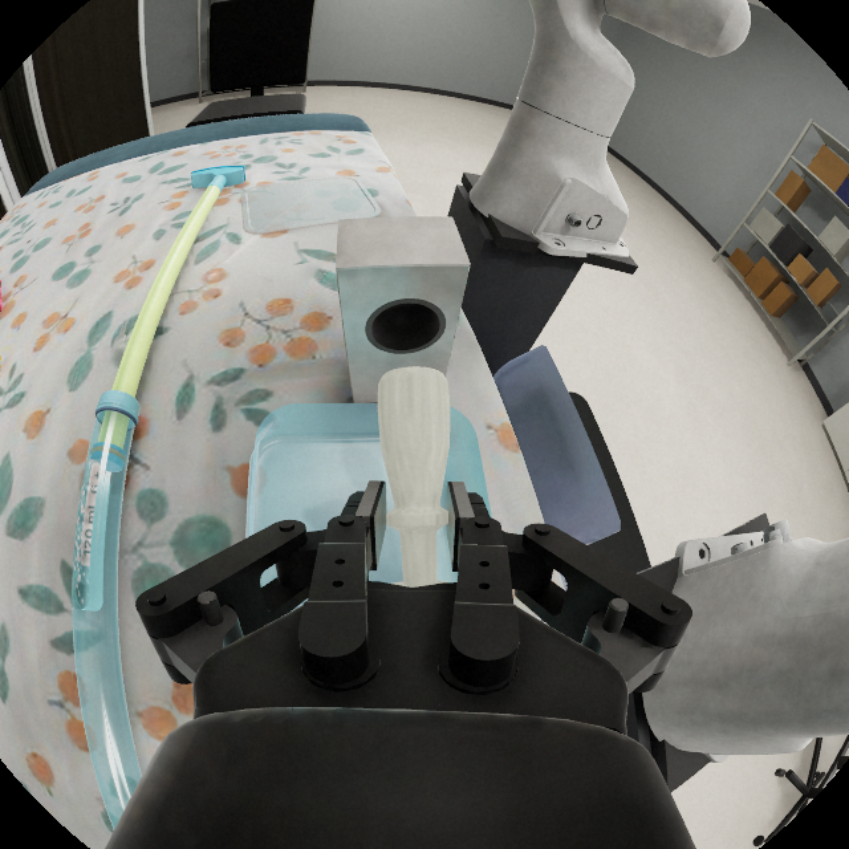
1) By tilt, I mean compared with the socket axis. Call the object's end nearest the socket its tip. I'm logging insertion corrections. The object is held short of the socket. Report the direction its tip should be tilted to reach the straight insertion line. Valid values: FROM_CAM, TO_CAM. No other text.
FROM_CAM

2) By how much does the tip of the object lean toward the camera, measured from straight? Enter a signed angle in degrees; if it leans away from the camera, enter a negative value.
17°

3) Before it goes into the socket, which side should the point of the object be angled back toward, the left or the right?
It should be angled back toward the left.
